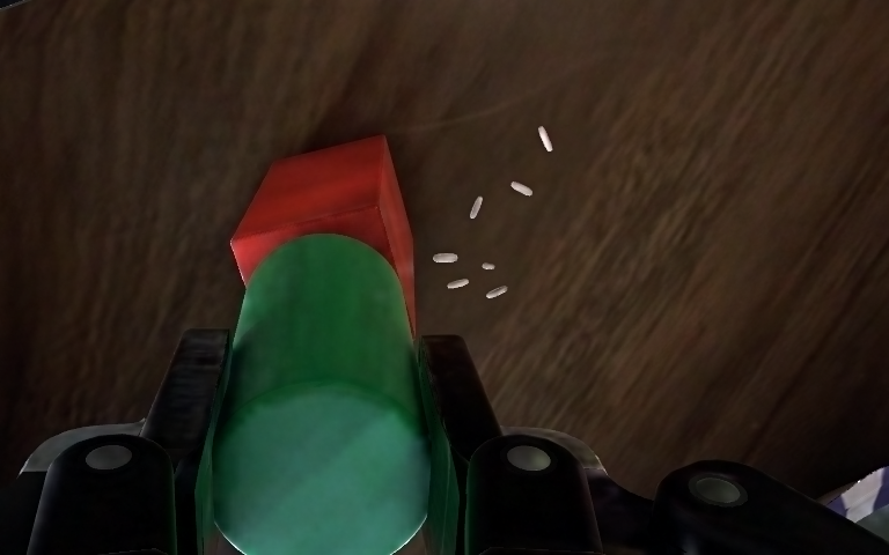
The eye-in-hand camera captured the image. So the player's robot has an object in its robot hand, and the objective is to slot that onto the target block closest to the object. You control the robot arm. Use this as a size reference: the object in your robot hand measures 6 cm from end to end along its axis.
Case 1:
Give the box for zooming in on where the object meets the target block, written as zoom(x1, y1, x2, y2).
zoom(70, 25, 600, 555)
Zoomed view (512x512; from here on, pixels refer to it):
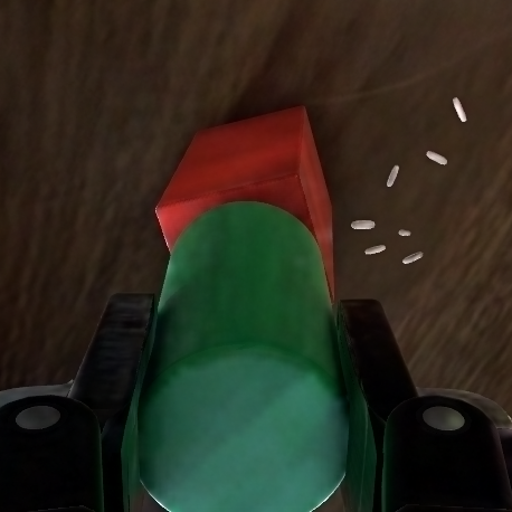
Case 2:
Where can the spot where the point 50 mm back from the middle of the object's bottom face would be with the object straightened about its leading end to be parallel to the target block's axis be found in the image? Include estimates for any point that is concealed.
(218, 411)
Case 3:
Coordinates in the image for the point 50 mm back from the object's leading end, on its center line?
(245, 410)
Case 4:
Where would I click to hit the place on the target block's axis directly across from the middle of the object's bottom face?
(244, 269)
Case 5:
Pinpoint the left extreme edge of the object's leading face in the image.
(170, 257)
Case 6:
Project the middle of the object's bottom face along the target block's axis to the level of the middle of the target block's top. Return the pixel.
(249, 258)
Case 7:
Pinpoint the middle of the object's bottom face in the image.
(246, 270)
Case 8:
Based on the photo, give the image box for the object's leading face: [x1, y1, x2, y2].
[169, 199, 322, 337]
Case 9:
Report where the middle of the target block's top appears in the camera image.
(246, 258)
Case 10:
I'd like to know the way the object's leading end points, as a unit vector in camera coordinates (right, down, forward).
[-0.12, -0.36, 0.93]
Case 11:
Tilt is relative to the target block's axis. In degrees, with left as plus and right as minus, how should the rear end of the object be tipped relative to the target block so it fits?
+4°
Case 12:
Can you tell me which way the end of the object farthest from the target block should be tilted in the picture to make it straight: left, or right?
Left
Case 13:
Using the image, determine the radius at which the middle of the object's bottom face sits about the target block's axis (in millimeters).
0.5 mm
